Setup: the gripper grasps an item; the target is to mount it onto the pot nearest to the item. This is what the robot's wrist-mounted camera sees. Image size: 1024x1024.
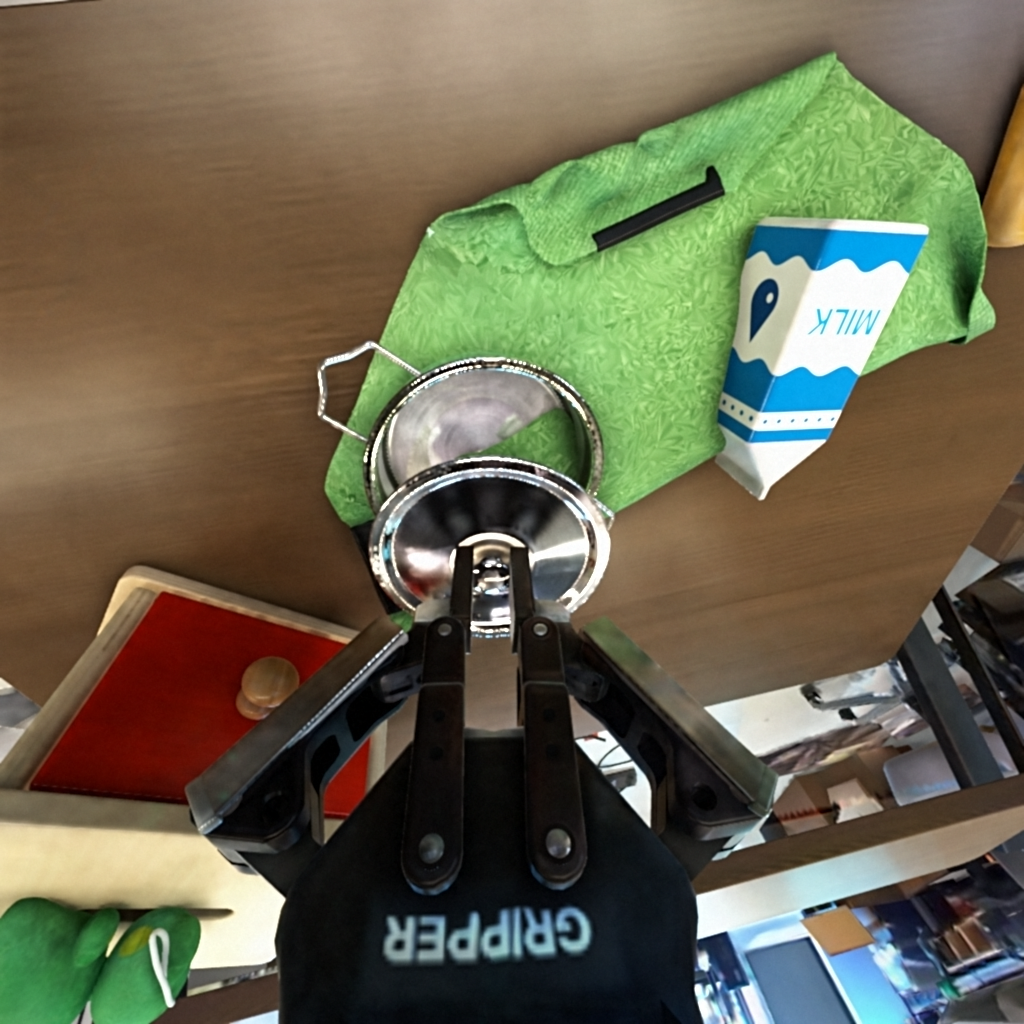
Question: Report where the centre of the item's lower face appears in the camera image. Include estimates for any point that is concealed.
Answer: [491, 557]
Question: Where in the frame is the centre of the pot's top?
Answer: [489, 480]
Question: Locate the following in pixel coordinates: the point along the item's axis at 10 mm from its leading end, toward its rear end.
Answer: [491, 574]
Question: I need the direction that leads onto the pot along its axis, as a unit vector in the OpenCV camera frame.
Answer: [-0.17, -0.56, 0.81]
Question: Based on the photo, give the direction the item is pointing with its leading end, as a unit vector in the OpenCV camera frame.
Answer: [-0.04, -0.60, 0.80]
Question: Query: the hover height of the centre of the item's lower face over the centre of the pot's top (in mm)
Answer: 12.9
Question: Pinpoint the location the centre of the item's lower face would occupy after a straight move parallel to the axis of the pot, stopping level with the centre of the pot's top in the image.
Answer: [487, 538]
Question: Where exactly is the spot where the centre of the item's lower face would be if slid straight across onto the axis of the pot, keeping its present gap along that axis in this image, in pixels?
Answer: [493, 497]
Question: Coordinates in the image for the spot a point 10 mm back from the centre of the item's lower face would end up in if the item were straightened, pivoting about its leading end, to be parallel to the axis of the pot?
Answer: [494, 573]
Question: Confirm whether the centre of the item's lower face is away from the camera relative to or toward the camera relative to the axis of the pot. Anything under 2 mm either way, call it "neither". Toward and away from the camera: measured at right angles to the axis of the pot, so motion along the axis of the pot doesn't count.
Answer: Away
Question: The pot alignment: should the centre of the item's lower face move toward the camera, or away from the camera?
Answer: Toward
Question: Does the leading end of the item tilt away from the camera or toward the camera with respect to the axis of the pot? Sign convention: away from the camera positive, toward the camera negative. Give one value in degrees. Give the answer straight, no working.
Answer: -1
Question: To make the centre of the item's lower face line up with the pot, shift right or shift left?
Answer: Right
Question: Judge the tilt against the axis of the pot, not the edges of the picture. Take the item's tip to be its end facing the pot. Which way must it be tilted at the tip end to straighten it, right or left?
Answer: left
